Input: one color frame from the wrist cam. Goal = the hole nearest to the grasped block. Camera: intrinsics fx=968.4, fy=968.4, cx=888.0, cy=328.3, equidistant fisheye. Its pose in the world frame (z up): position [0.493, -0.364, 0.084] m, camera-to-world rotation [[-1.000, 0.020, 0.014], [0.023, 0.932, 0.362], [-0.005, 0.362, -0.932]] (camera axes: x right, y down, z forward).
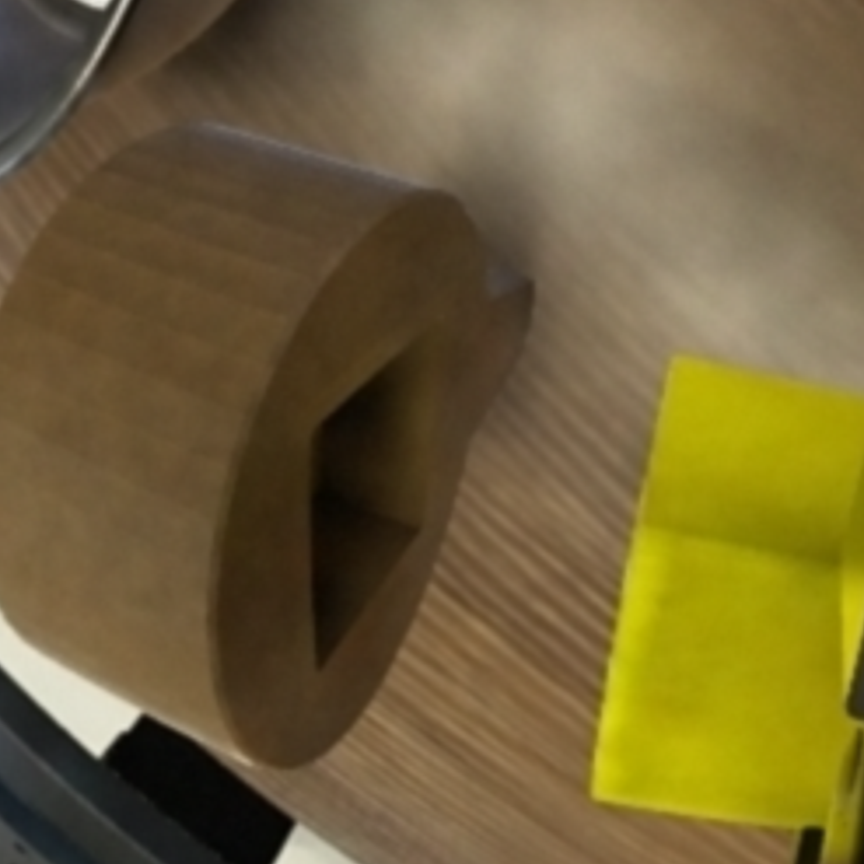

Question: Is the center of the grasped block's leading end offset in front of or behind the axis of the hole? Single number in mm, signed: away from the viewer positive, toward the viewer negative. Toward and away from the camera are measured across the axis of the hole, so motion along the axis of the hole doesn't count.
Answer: -18.4

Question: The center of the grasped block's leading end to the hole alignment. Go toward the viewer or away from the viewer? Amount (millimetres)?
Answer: away, 18.4 mm

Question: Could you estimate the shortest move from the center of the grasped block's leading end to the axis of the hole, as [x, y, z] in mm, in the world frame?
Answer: [3.7, 11.0, -14.3]

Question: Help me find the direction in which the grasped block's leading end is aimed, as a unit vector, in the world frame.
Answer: [0.94, -0.31, 0.12]

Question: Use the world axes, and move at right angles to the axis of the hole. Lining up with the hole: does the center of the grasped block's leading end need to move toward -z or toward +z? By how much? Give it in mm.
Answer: -z, 14.3 mm

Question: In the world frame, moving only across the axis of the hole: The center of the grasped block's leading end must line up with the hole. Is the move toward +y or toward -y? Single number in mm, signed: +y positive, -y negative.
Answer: 11.0

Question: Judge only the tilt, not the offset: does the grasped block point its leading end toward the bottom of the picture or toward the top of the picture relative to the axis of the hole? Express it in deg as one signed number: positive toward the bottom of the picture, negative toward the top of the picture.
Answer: 5

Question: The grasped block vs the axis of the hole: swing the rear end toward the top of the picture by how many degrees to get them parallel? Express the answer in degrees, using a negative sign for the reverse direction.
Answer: -5

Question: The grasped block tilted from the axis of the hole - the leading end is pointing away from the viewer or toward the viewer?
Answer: toward

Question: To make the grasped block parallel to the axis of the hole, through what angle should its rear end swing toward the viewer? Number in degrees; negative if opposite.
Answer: 5

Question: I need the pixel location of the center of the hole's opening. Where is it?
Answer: [376, 488]

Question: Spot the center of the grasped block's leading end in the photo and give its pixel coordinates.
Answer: [626, 569]

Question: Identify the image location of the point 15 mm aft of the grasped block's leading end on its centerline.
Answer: [794, 602]

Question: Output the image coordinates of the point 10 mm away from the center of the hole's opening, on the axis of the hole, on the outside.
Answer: [458, 517]

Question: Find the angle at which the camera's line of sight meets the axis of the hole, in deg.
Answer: 70°

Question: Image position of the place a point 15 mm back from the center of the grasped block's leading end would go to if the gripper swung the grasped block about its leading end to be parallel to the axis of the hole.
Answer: [793, 615]

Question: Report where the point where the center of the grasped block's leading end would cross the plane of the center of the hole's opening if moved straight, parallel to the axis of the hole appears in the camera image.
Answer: [313, 463]
